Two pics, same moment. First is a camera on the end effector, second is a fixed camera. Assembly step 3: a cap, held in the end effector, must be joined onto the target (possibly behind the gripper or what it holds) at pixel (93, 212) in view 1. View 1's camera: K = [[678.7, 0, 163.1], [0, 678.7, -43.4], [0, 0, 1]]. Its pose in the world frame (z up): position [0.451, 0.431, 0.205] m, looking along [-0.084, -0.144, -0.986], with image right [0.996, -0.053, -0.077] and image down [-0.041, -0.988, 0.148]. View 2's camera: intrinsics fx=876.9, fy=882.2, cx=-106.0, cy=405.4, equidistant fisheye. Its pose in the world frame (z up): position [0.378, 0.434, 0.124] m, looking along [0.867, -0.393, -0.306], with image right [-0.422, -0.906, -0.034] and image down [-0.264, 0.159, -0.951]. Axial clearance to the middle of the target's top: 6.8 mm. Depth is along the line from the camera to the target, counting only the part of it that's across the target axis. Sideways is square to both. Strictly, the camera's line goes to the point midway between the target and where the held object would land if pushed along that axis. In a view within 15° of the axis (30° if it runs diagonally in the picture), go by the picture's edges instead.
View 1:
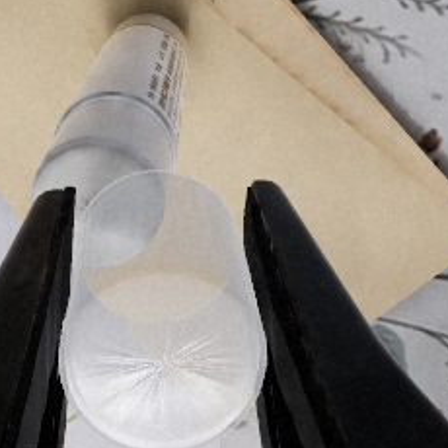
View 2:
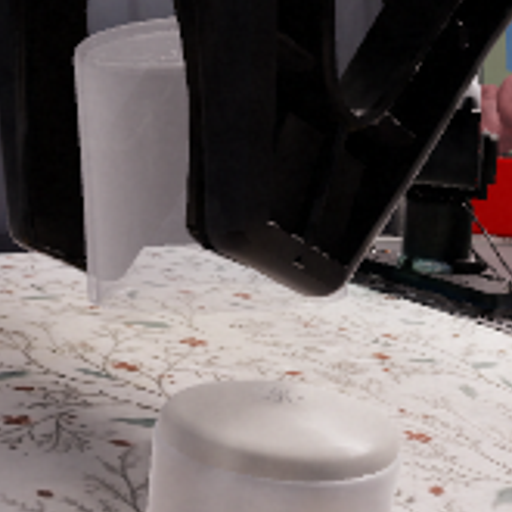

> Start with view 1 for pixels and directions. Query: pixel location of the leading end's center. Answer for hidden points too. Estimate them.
(157,247)
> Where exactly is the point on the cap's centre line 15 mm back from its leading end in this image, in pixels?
(160,310)
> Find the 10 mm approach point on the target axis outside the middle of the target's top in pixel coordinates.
(81,246)
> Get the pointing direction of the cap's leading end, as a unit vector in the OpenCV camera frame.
[-0.04, -0.13, 0.99]
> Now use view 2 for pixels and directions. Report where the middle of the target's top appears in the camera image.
(282,395)
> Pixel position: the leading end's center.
(217,296)
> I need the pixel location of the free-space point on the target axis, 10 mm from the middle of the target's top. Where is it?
(291,284)
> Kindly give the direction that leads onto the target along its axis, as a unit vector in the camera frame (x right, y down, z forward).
[0.03, 0.95, 0.31]
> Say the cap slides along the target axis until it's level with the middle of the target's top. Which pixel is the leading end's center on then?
(214,363)
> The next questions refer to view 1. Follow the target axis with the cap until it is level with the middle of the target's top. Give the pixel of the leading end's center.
(161,224)
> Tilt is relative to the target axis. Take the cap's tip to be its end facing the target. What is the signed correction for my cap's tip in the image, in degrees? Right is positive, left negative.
6°
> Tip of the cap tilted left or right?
Left
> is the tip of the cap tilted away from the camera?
yes
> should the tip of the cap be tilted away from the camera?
no
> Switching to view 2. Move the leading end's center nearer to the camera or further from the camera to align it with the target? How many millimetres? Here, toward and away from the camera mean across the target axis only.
9 mm nearer
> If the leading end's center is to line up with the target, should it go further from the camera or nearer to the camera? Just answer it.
nearer
